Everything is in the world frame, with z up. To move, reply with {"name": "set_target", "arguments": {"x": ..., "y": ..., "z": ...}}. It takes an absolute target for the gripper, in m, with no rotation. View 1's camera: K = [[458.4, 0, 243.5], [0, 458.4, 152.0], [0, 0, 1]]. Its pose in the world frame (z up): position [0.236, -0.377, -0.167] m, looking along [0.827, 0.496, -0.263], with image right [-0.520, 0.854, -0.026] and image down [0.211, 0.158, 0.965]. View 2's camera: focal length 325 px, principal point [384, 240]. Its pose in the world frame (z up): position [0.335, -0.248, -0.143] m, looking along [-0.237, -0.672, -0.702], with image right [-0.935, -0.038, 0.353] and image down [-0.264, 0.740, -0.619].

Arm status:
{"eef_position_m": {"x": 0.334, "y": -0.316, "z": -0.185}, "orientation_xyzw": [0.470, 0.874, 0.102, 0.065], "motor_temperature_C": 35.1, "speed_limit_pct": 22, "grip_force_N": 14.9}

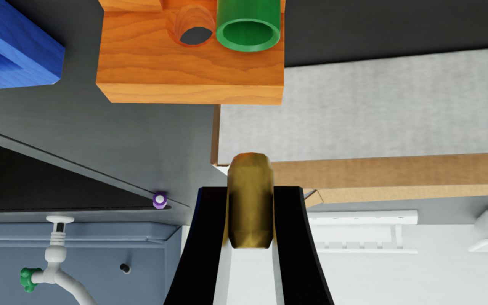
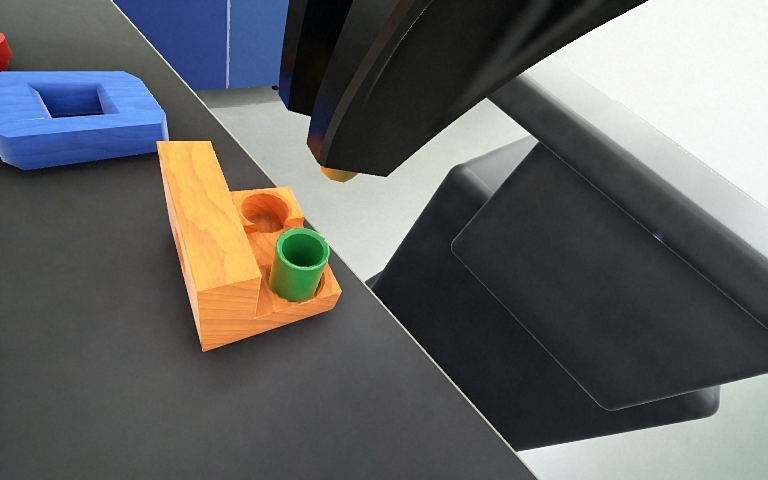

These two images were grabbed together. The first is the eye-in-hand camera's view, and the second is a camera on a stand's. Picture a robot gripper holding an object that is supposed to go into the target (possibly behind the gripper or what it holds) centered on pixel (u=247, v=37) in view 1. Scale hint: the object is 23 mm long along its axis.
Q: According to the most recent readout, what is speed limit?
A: 22%

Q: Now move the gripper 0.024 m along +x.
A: {"name": "set_target", "arguments": {"x": 0.358, "y": -0.316, "z": -0.185}}
